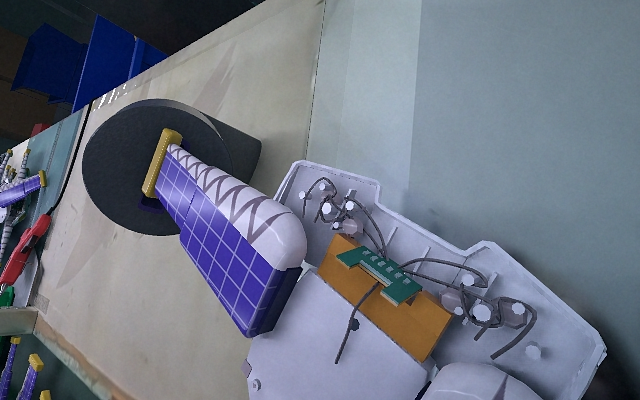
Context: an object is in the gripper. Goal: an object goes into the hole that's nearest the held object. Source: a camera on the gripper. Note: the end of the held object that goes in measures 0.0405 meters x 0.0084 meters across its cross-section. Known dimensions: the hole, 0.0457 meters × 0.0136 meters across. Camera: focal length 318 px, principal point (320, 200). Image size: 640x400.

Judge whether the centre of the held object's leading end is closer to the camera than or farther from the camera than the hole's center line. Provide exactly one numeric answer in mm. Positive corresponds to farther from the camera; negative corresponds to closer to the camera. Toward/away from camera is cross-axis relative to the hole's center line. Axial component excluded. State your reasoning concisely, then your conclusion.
Leading end at (158, 160), hole at (164, 175)
Gap along the axis ≈ 10.4 mm
Pushed straight in, it lands at (159, 156)
Its miss has a component of 18.3 px closer to the camera
Scale that way ≈ 1.55 px/mm
Offset = 18.3 / 1.55 = 11.8 mm
So: -11.8
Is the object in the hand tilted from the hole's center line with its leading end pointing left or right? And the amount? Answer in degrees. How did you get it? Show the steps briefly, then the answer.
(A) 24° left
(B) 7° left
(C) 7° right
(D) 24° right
Leading end at (158, 160)
50 mm back along its center line: (197, 199)
If it were straight, that would be at (152, 188)
The difference has a component of 47.4 px right
At about 2.31 px/mm, that's 47.4 / 2.31 = 20.5 mm
Its rear end leans asin(20.5 / 50) = 24° that way, so its leading end points left
So: A
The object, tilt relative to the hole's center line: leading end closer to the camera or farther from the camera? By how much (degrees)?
4° closer
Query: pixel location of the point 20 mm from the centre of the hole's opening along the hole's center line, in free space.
(162, 186)
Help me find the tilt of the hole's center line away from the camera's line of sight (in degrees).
17
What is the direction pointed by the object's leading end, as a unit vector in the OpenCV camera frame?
[-0.68, -0.45, 0.57]
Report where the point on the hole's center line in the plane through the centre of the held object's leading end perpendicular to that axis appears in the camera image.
(163, 180)
